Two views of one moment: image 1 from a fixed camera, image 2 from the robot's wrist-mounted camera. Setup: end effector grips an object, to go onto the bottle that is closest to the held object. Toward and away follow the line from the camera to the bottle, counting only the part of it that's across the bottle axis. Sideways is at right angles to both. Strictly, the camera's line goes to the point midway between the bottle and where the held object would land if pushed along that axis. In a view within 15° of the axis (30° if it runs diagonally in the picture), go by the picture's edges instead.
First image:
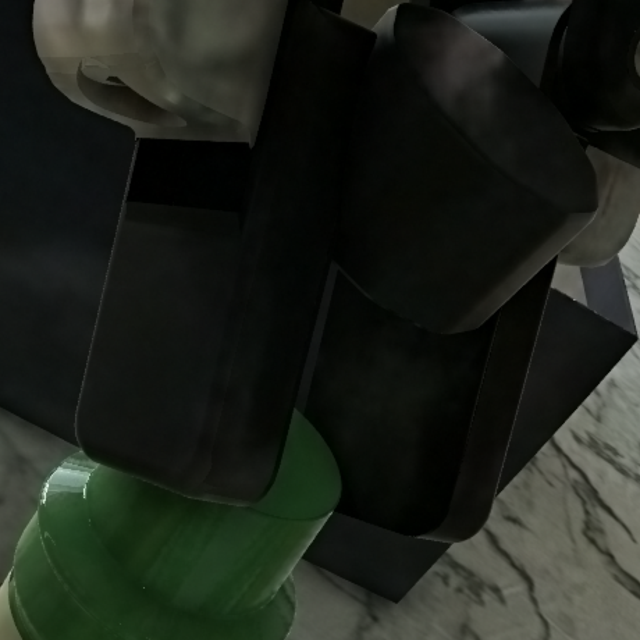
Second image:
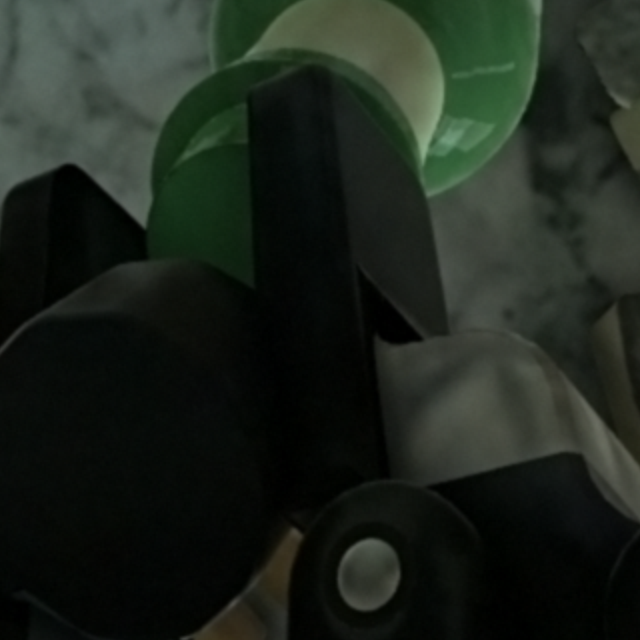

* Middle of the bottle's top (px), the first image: (250, 439)
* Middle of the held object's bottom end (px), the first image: (381, 232)
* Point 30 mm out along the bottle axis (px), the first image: (434, 175)
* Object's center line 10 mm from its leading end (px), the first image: (461, 148)
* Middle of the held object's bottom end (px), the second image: (186, 401)
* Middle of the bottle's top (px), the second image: (250, 250)
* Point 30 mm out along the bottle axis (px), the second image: (158, 408)
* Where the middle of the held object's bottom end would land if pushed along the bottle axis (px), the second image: (249, 286)
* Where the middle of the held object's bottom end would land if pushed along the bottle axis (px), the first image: (252, 419)
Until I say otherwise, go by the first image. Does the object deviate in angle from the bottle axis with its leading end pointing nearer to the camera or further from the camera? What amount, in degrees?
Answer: 3° further
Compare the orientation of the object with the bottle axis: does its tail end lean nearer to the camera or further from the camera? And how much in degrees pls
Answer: 3° nearer
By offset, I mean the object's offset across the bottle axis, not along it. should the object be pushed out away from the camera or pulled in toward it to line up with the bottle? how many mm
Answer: pulled in toward the camera, 3.3 mm
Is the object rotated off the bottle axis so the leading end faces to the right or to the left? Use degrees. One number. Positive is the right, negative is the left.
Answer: -8
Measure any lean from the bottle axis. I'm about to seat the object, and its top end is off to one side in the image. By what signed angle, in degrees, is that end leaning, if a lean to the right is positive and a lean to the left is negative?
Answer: 8°
